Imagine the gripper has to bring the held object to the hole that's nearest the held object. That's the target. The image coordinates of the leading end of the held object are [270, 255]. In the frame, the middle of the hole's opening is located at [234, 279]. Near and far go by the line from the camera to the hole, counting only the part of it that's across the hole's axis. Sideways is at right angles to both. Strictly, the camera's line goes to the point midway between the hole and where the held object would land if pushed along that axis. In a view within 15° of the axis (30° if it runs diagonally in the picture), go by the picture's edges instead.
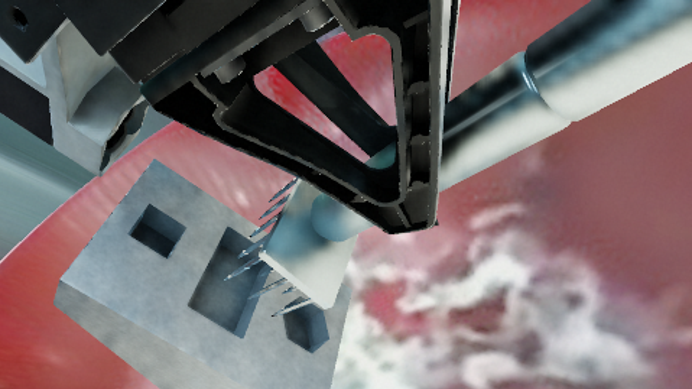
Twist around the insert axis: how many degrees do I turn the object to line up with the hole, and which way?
3°, counterclockwise

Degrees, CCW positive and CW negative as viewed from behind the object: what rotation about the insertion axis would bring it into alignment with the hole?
3°

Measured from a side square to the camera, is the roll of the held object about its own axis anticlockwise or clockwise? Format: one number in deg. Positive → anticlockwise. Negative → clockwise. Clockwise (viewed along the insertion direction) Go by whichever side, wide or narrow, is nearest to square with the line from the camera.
25

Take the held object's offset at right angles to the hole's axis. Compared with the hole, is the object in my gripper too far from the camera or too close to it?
It's too close to the camera.

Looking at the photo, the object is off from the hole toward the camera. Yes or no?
Yes

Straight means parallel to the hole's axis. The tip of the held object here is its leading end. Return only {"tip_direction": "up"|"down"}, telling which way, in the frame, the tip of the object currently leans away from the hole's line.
{"tip_direction": "up"}

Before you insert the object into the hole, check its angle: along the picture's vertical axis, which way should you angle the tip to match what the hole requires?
Down
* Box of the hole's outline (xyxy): [186, 225, 275, 339]
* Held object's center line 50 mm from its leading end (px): [357, 202]
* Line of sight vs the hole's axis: 37°
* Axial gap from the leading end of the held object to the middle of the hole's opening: 35.0 mm
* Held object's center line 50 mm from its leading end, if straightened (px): [349, 187]
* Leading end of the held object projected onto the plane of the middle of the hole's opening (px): [233, 287]
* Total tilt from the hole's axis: 6°
